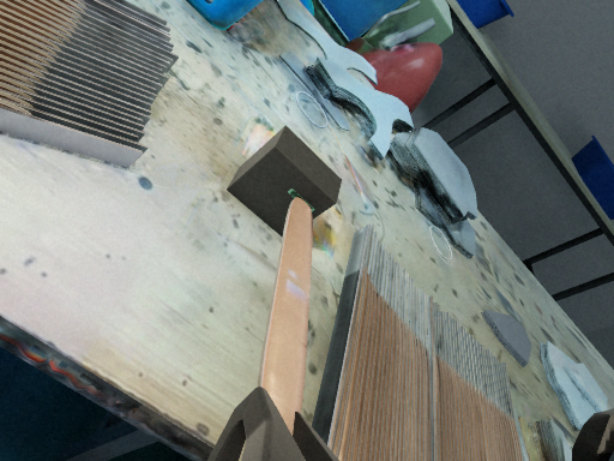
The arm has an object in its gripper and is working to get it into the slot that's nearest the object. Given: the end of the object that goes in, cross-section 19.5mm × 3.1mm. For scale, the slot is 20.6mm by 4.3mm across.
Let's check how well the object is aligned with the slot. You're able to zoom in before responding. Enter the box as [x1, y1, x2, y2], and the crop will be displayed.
[220, 170, 340, 290]
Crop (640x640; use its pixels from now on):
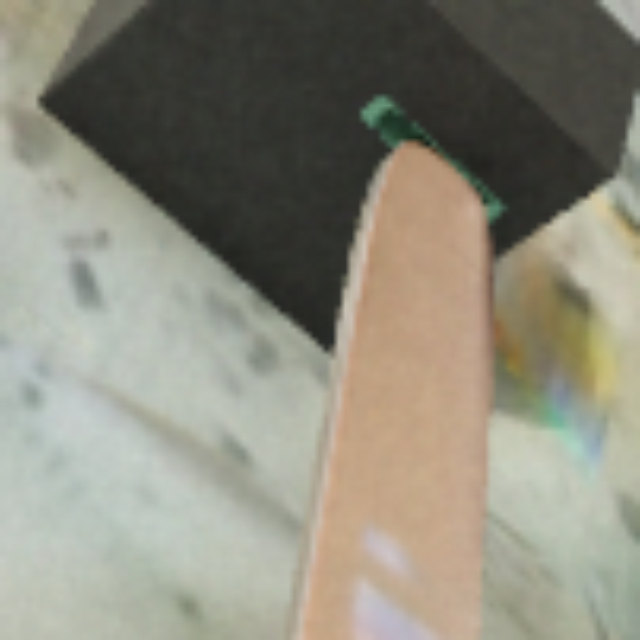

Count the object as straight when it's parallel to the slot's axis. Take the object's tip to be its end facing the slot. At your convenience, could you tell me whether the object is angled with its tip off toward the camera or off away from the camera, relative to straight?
Away

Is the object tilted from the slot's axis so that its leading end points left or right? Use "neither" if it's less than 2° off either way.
left

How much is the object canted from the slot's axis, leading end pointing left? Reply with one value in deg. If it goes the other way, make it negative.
5.2

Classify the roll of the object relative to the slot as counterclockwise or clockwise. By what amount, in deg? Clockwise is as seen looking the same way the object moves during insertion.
counterclockwise, 4.3°

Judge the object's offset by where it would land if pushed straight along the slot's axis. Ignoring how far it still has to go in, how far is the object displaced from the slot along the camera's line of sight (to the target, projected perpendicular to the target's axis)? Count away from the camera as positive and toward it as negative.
-4 mm

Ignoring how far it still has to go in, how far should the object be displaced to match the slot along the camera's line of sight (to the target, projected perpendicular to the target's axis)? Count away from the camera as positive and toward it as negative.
+4 mm
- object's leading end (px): (438, 169)
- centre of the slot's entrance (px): (432, 161)
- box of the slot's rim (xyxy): [370, 106, 494, 215]
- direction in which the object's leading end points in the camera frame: [0.04, -0.47, 0.88]
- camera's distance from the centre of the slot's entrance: 33.3 cm
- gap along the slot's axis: 7 mm
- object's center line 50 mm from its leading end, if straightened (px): (358, 411)
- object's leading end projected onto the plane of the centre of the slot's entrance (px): (447, 142)
